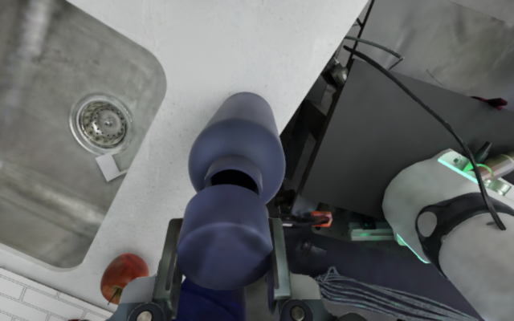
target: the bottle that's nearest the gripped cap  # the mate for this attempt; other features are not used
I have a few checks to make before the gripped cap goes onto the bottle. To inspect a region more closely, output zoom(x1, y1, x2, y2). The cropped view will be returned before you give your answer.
zoom(150, 120, 320, 290)
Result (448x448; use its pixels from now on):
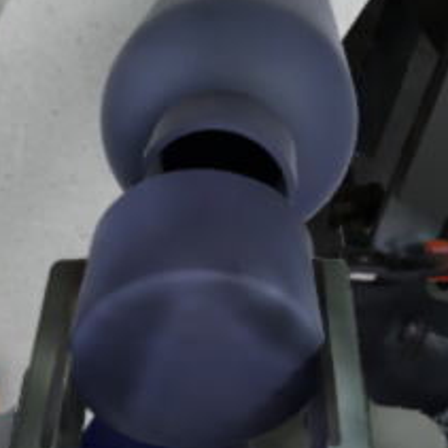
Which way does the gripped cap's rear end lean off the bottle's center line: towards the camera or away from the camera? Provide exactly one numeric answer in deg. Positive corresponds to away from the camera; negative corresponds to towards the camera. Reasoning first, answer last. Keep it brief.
If it were straight, the gripped cap would be seen about 31° from end-on
It's seen about 42° from end-on
Its rear end leans 42 - 31 = 11° away from the camera, so its leading end points towards the camera
=> 11
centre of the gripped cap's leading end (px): [202, 255]
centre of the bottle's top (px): [215, 196]
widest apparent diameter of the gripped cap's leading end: 221 px
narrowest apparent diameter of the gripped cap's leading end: 166 px
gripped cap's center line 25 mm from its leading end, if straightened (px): [187, 336]
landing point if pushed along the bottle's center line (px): [214, 197]
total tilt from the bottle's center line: 12°
